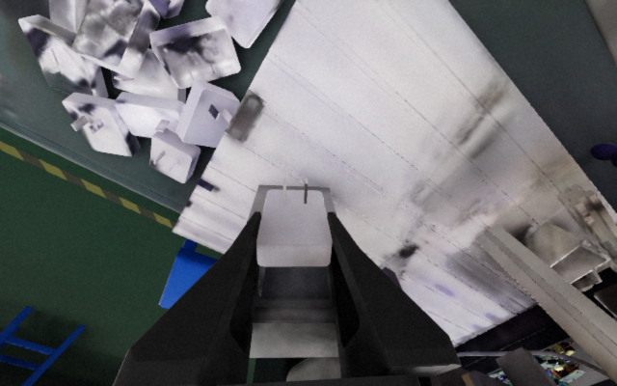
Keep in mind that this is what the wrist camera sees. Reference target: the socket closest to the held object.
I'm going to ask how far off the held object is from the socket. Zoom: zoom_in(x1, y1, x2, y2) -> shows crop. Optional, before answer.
zoom_in(180, 170, 360, 350)
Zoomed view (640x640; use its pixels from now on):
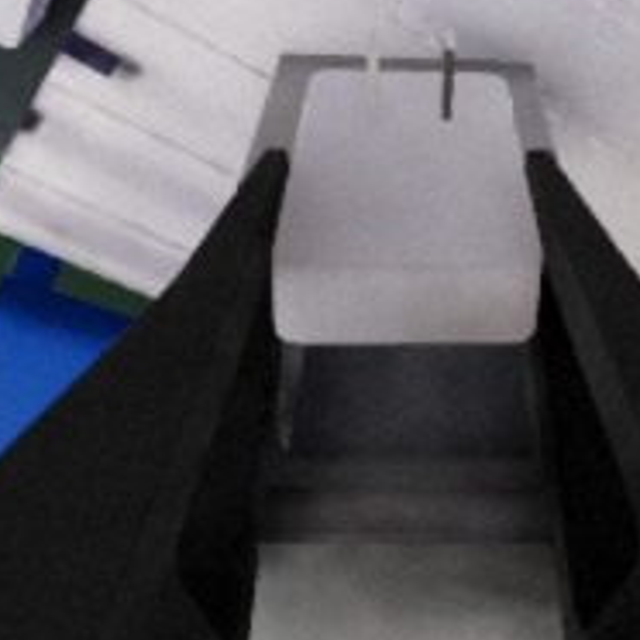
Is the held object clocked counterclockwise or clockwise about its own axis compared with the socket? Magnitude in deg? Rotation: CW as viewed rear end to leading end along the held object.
Counterclockwise, 1°
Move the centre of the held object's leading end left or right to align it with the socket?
Right
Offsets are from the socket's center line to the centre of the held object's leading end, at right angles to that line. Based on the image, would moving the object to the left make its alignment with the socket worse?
Yes
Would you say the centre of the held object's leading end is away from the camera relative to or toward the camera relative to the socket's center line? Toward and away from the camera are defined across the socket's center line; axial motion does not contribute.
Away
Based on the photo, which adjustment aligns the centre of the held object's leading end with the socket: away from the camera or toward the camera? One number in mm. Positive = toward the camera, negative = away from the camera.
2.2
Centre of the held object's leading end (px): (407, 220)
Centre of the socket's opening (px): (416, 312)
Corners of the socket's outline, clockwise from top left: (318, 207), (514, 213), (552, 459), (274, 457)
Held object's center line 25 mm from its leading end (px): (411, 95)
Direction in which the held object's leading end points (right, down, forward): [-0.06, 0.86, 0.51]
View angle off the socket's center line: 43°
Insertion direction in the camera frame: [-0.07, 0.86, 0.50]
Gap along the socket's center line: 19.6 mm
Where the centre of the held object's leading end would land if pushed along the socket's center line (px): (403, 303)
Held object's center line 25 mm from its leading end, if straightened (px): (412, 95)
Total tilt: 1°
